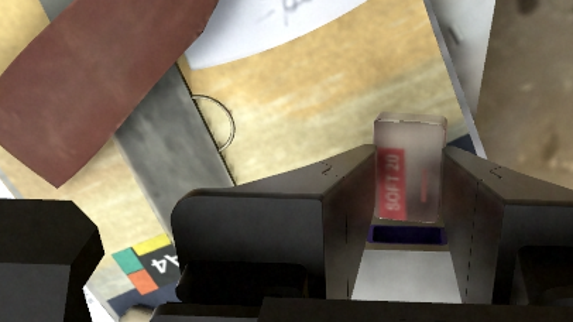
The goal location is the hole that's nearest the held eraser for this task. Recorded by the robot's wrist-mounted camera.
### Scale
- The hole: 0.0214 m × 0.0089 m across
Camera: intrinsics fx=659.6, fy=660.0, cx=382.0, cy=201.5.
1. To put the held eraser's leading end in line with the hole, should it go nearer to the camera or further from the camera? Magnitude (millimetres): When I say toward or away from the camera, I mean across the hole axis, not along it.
0.1 mm further

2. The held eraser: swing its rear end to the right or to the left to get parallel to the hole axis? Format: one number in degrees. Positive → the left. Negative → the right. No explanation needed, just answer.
0

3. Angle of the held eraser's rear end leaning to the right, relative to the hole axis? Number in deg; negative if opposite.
0

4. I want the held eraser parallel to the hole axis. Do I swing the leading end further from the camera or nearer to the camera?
Further

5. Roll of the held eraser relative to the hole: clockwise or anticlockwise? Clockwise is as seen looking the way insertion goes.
Clockwise

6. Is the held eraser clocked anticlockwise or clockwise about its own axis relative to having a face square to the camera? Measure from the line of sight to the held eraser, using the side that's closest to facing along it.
Clockwise

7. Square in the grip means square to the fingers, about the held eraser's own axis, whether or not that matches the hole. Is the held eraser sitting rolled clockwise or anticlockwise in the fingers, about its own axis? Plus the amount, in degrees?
8° clockwise
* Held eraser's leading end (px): (407, 216)
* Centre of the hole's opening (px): (407, 234)
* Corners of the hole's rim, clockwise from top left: (373, 226), (440, 227), (442, 243), (372, 241)
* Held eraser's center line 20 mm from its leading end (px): (409, 155)
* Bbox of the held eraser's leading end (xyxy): [372, 207, 441, 225]
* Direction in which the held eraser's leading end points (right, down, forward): [-0.02, 0.90, 0.44]
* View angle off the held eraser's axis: 63°

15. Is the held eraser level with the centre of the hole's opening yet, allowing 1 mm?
No
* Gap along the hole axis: 6.9 mm
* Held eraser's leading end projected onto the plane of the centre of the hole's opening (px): (406, 234)
